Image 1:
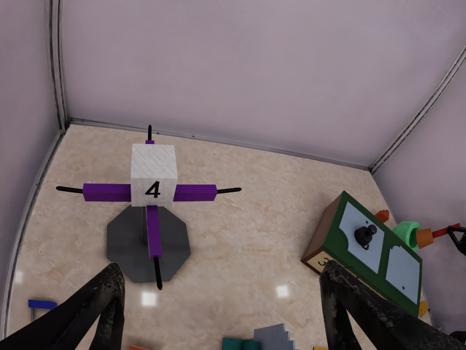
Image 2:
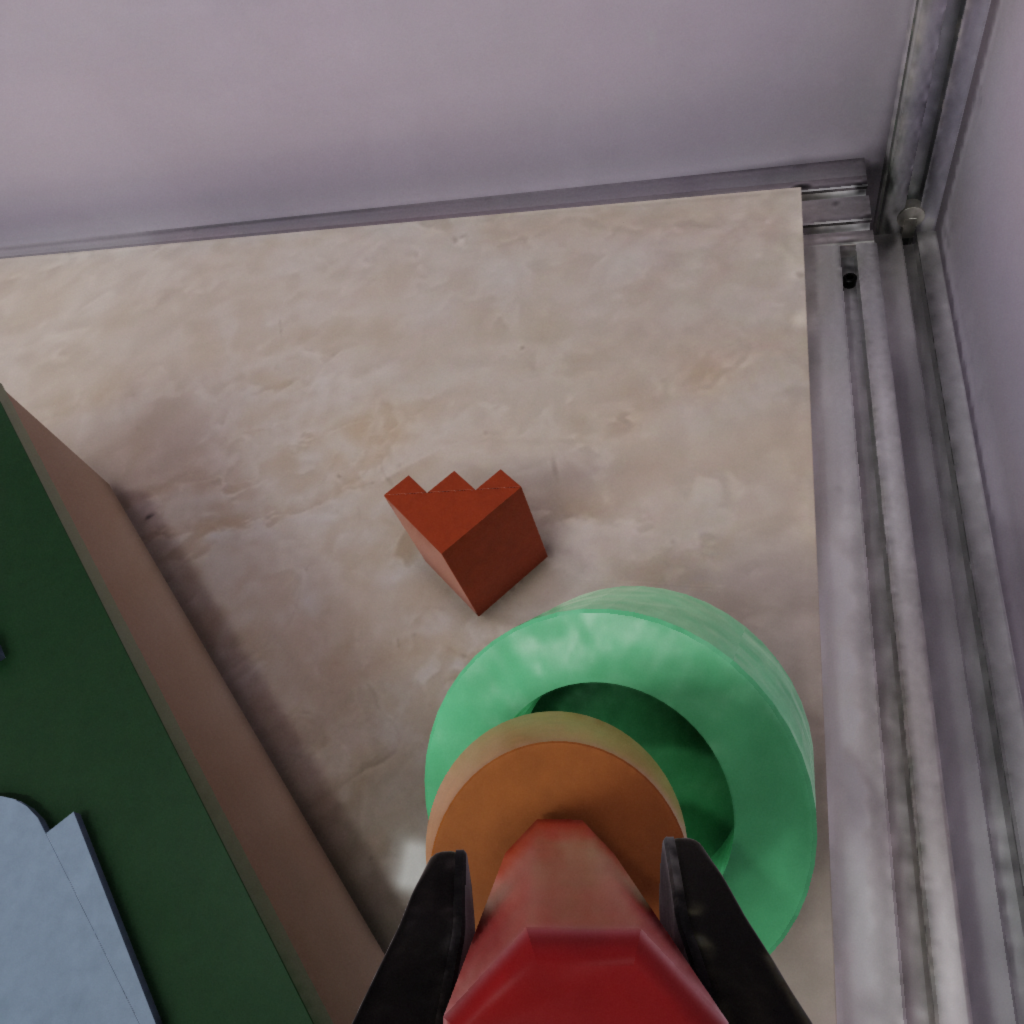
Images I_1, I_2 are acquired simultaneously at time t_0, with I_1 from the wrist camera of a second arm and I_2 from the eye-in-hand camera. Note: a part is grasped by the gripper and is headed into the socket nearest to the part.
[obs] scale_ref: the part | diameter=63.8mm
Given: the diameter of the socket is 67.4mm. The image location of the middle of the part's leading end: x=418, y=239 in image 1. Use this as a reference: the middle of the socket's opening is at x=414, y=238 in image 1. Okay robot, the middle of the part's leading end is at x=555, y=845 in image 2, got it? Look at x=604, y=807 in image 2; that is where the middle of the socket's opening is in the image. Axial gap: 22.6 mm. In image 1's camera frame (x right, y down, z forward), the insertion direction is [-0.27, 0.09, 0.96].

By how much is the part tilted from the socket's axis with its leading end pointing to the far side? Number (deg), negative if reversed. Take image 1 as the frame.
-15.0
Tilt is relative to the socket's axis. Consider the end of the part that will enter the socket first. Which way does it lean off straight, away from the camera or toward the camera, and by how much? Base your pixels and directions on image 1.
Toward the camera, 15.0°
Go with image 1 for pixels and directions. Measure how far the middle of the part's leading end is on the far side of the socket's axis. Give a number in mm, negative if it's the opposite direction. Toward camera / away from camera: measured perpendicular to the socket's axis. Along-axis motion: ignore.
-6.4
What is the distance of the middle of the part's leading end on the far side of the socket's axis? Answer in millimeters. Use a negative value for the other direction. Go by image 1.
-6.4
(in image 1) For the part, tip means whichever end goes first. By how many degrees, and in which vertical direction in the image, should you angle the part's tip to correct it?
20.5° up
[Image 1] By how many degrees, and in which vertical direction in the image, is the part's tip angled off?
20.5° down
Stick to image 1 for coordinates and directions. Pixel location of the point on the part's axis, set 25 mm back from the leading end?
x=425, y=237
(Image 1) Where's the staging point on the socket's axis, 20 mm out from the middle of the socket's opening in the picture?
x=418, y=238
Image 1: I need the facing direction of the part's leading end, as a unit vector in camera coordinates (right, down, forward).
[-0.54, 0.36, 0.76]
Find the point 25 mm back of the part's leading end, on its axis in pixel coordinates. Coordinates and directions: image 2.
x=557, y=858
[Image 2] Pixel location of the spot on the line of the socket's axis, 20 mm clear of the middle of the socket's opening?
x=585, y=838
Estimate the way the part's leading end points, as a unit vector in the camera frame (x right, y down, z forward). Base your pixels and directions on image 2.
[0.04, 0.28, 0.96]
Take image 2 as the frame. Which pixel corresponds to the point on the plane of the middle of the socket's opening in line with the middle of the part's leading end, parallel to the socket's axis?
x=579, y=810
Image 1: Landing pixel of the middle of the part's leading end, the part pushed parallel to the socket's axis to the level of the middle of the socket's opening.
x=413, y=238
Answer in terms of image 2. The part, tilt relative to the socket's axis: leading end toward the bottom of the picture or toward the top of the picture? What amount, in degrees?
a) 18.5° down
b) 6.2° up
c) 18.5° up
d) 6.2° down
a
